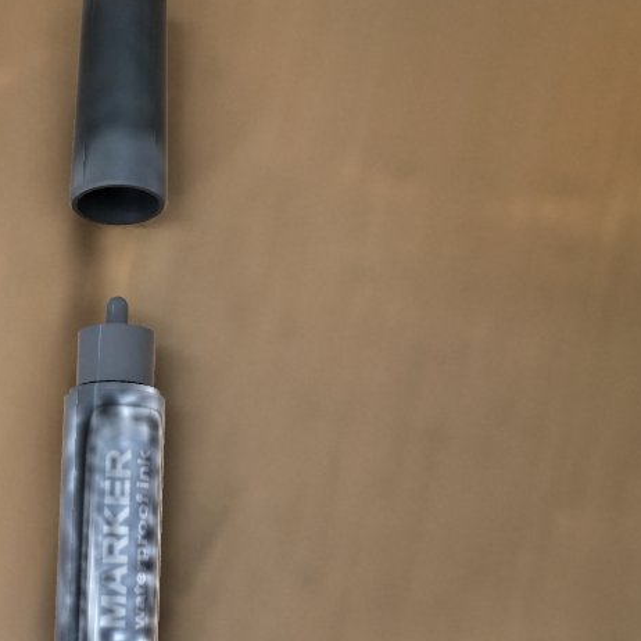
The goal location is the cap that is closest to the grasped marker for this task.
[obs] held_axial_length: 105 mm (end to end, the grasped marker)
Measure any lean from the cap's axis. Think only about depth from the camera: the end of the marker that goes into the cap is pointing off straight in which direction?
Toward the camera
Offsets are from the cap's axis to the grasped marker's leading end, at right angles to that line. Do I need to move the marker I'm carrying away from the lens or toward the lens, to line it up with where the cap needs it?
I need to move it away from the lens.
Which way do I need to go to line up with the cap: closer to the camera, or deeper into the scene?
Deeper into the scene.
